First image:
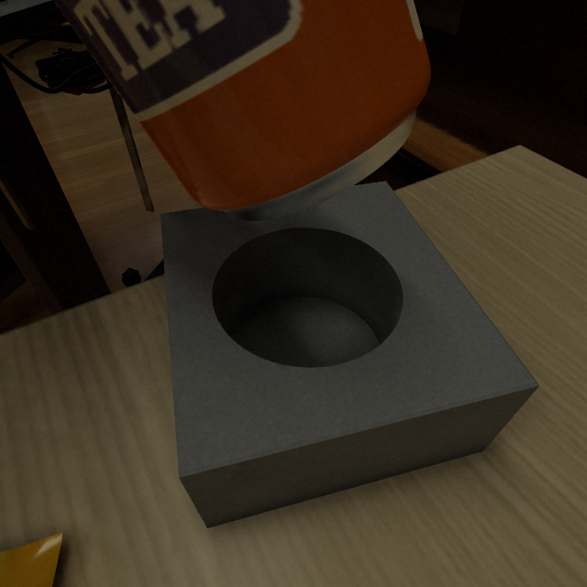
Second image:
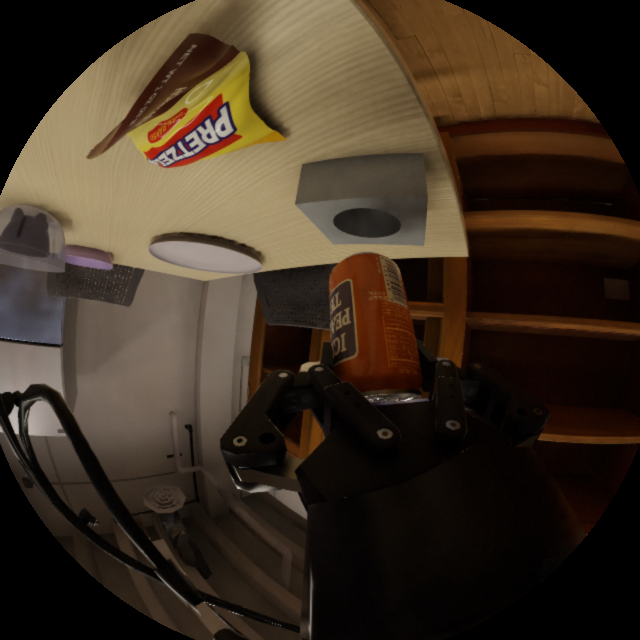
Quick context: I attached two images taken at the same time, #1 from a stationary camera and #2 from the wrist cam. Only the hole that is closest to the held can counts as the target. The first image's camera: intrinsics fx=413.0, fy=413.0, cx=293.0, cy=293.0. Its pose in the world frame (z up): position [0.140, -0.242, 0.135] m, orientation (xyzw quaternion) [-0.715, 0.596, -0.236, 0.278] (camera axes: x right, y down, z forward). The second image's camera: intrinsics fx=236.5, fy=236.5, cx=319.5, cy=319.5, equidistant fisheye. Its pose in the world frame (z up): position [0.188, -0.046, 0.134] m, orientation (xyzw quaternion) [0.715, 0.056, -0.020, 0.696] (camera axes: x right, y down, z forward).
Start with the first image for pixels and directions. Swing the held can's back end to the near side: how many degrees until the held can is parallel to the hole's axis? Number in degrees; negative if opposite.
+8
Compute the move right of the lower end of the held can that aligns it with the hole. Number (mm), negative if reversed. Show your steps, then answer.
Leading end at (316, 161), hole at (307, 286)
Gap along the axis ≈ 42.5 mm
Pushed straight in, it lands at (310, 286)
Its miss has a component of 2.8 px right
Scale that way ≈ 3.22 px/mm
Offset = 2.8 / 3.22 = 0.9 mm
So: -0.9
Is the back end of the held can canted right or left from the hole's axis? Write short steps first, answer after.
Leading end at (316, 161)
30 mm back along its center line: (252, 26)
If it were straight, that would be at (324, 11)
The difference has a component of 73.5 px left
At about 5.29 px/mm, that's 73.5 / 5.29 = 13.9 mm
Its back end leans asin(13.9 / 30) = 28° that way, so its leading end points right
So: left
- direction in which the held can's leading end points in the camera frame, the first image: [0.45, 0.71, 0.54]
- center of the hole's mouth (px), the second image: (367, 224)
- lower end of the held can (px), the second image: (363, 271)
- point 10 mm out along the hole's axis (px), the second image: (366, 235)
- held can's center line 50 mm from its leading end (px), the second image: (371, 325)
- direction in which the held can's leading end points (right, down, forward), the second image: [0.00, -0.87, 0.50]
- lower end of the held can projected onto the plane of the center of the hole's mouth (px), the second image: (366, 225)
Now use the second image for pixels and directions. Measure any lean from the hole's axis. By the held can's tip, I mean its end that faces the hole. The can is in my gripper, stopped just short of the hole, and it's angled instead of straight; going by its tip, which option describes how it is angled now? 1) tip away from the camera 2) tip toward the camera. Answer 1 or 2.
1
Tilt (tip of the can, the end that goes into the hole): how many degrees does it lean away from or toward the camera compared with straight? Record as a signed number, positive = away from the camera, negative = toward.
27°
